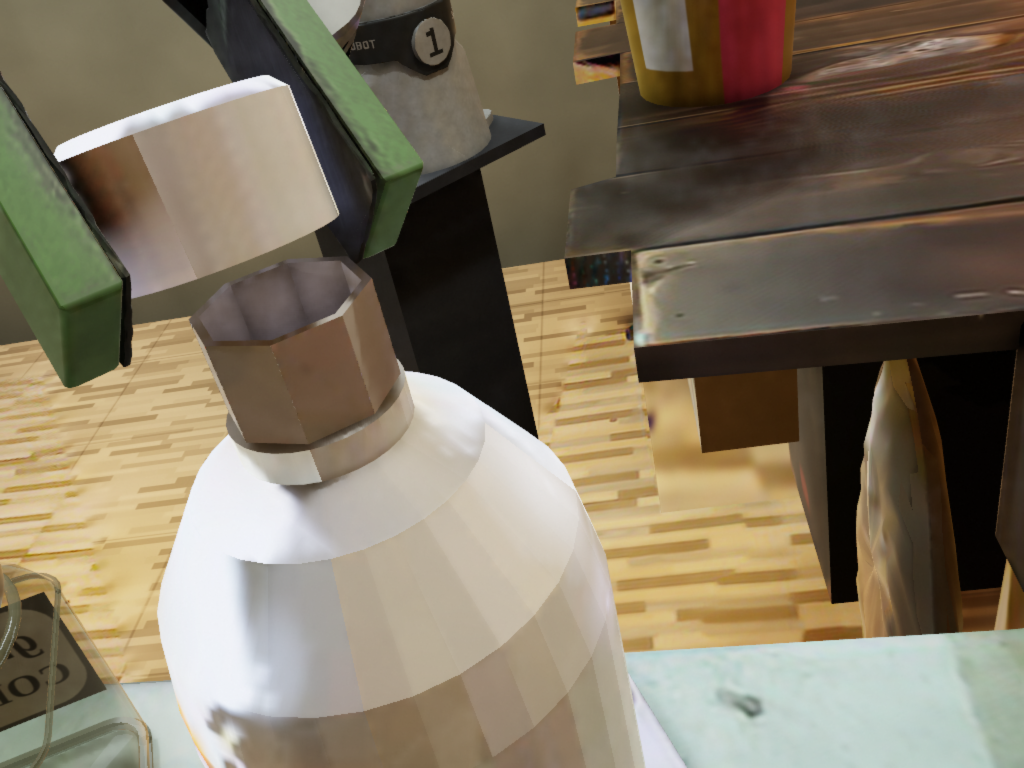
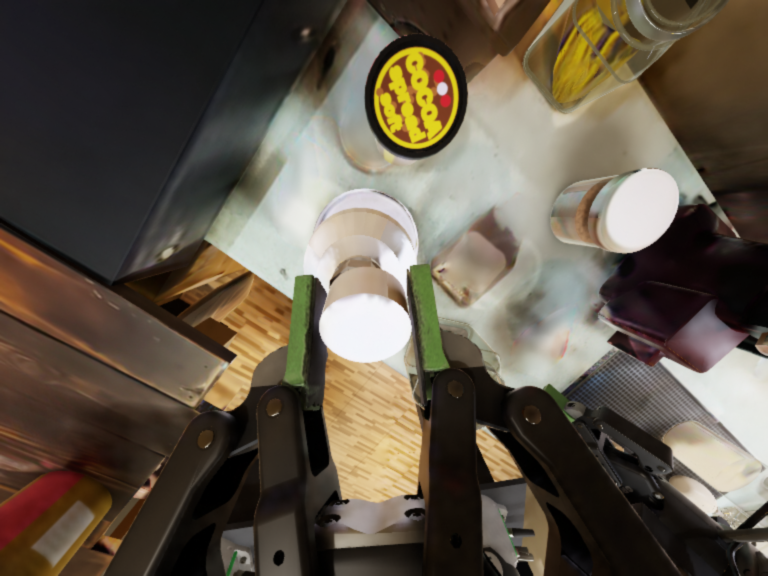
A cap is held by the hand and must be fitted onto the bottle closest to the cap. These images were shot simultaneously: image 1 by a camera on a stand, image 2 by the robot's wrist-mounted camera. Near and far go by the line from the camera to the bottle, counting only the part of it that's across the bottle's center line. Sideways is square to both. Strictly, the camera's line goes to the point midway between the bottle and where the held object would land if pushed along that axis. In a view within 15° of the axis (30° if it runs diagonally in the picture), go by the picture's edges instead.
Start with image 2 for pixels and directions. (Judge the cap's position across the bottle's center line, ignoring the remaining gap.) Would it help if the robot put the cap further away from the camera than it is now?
Yes

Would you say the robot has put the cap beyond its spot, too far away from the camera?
No

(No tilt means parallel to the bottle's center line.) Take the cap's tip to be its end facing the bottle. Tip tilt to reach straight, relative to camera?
16° away from the camera.

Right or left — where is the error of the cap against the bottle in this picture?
Right

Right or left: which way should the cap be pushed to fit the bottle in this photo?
It should be pushed to the left.
